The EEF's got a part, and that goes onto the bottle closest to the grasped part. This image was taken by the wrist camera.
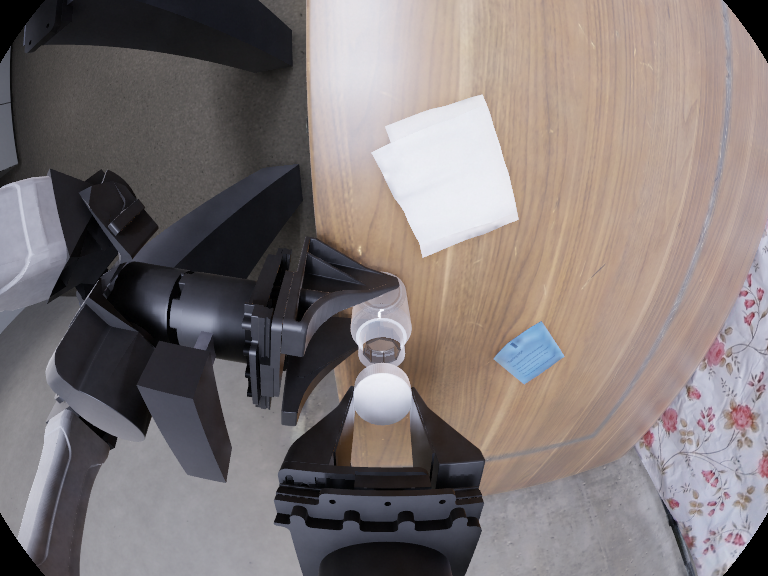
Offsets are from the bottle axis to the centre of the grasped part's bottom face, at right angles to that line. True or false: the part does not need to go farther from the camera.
True
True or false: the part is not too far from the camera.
False
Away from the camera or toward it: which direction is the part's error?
Away from the camera.
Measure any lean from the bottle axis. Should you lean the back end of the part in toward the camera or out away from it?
away
